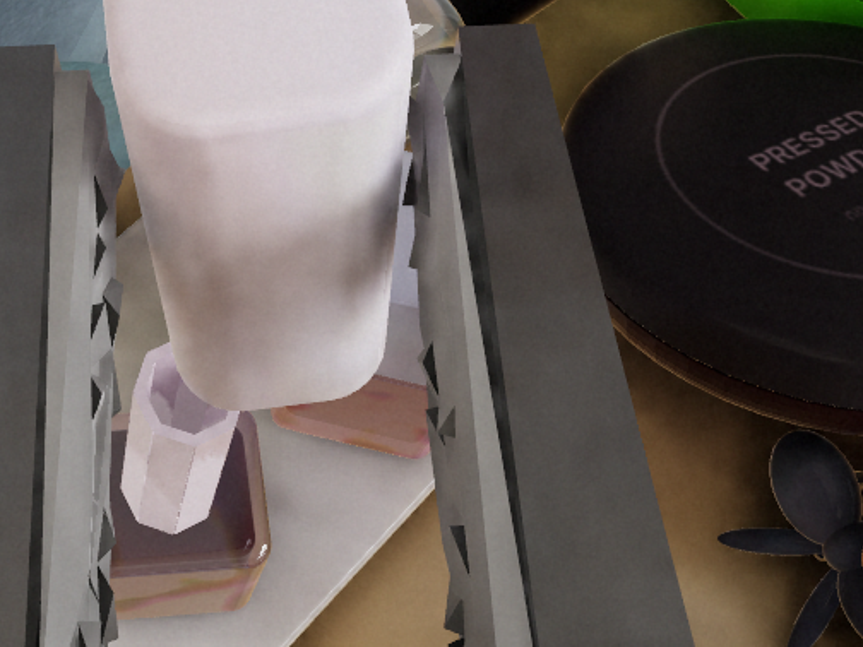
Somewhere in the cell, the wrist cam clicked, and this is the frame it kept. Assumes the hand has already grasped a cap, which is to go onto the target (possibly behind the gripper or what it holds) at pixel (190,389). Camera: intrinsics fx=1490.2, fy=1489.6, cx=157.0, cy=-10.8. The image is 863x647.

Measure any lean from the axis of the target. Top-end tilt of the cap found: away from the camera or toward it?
The top end is tilted 3° toward the camera.
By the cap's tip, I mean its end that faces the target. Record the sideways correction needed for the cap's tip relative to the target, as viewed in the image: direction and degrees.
Left, 8°
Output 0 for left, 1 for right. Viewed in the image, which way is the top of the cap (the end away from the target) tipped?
0
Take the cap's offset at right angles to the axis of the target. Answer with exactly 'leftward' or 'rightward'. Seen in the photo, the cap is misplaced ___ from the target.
rightward
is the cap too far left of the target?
no
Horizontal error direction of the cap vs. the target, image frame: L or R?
R
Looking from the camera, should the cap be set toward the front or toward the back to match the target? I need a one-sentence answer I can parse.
It should be set toward the back.
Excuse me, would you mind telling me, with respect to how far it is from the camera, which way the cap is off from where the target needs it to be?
Too near the camera
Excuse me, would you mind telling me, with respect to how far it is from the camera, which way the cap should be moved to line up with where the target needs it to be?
Farther from the camera
